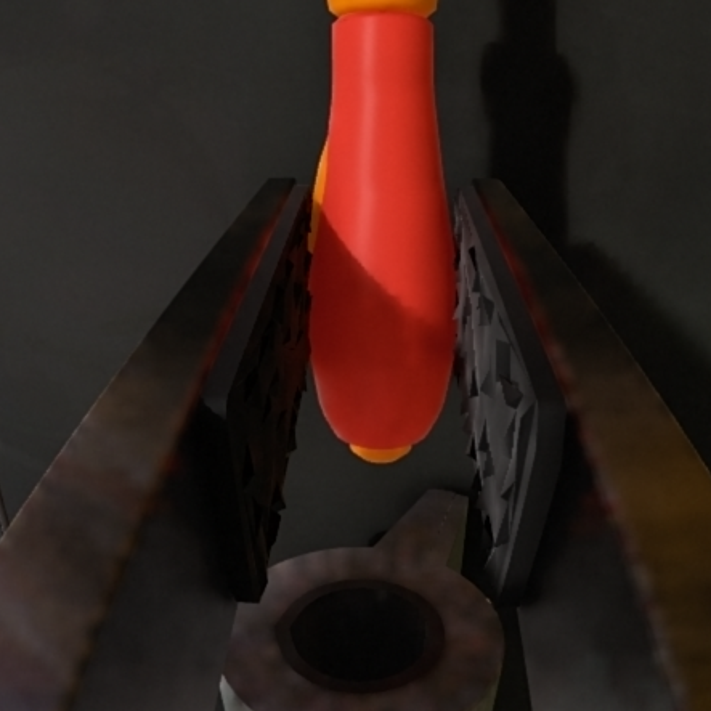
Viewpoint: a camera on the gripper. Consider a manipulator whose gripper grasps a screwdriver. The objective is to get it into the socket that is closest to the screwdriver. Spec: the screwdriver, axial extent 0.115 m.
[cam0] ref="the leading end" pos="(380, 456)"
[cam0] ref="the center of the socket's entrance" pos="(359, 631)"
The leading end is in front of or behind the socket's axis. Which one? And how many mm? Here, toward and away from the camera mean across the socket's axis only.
Behind, 2.8 mm

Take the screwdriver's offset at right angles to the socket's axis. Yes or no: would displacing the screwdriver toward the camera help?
Yes

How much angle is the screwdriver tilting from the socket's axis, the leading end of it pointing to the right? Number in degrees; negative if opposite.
0

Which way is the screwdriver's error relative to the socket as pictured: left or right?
Right

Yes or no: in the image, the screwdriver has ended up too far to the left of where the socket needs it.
No
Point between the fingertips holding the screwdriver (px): (383, 258)
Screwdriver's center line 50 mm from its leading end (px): (383, 112)
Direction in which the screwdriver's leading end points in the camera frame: [0.01, 0.97, 0.25]
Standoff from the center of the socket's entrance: 34.8 mm
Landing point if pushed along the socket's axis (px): (377, 620)
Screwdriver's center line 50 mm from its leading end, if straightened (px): (382, 112)
